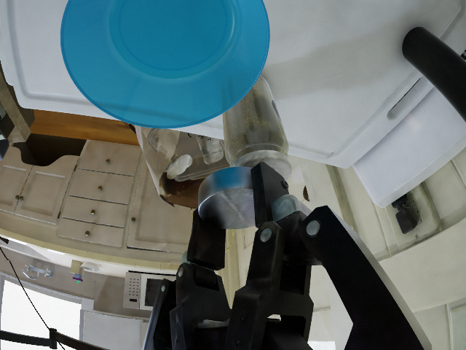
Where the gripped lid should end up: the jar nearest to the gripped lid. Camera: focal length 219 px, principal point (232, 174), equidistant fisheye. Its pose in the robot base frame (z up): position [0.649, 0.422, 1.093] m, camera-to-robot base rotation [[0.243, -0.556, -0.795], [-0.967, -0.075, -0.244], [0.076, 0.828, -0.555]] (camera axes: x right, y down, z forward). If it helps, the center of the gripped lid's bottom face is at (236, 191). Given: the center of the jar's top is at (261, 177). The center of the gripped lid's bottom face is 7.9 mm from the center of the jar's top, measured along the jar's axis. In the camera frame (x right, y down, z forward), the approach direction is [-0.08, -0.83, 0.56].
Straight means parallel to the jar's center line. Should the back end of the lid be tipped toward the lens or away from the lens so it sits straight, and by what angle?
Away from the lens, 7°
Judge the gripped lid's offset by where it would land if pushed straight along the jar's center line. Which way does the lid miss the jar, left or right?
left
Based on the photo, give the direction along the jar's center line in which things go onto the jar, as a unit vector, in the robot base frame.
[0.00, 0.00, -1.00]
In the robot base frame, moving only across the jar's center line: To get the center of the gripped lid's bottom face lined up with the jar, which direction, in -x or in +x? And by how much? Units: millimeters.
+x, 5.7 mm
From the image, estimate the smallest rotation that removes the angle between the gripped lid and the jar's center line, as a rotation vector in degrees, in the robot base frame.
[2, -7, 0]
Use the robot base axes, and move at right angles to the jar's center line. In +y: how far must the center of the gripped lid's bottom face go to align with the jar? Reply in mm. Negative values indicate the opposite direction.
-15.4
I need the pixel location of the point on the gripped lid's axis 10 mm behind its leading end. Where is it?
(237, 205)
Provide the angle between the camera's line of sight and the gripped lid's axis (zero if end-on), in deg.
54°
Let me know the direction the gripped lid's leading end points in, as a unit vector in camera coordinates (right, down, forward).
[-0.08, -0.76, 0.65]
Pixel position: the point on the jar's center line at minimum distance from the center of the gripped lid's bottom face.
(263, 188)
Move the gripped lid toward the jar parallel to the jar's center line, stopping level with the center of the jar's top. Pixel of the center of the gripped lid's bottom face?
(235, 180)
